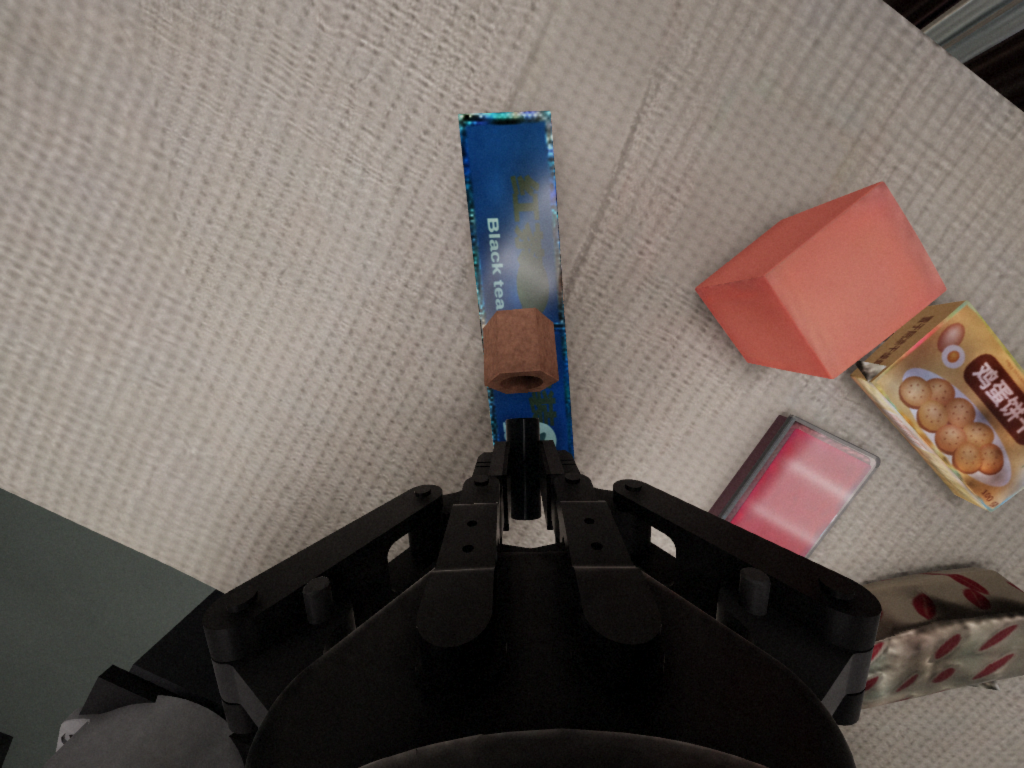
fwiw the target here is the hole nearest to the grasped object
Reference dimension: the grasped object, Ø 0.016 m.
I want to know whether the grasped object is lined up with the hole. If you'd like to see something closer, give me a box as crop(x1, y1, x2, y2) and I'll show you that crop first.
crop(410, 360, 610, 560)
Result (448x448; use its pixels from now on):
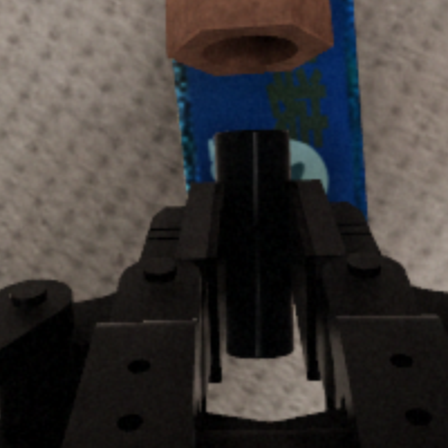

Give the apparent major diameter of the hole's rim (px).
97 px

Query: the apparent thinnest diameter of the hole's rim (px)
32 px

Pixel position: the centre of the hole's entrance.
x=249, y=52

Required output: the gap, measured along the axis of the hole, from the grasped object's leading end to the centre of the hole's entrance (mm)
14.2 mm

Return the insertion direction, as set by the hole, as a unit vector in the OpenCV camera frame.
[-0.05, -0.94, 0.33]

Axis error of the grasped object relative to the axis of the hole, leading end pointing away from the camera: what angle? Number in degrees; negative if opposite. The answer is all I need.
-9

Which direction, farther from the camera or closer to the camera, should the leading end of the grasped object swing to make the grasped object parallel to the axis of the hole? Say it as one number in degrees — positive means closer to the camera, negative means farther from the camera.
-9

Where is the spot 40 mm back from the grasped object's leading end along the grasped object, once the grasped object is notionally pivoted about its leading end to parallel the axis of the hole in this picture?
x=263, y=334

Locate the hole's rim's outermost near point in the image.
x=248, y=35

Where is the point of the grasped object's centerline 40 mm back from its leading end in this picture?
x=259, y=330

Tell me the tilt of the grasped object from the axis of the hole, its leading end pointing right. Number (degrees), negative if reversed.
1

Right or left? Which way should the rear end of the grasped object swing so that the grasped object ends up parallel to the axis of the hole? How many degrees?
Right, 1°

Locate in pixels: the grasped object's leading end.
x=251, y=132

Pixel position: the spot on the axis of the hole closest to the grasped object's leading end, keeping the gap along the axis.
x=254, y=119

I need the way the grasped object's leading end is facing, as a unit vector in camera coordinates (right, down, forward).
[-0.03, -0.98, 0.18]

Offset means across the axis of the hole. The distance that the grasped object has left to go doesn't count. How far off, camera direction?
10.9 mm too far from the camera.

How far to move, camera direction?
10.9 mm toward the camera.

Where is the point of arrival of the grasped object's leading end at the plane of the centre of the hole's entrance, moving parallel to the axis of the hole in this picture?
x=247, y=68

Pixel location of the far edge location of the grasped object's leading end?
x=252, y=135
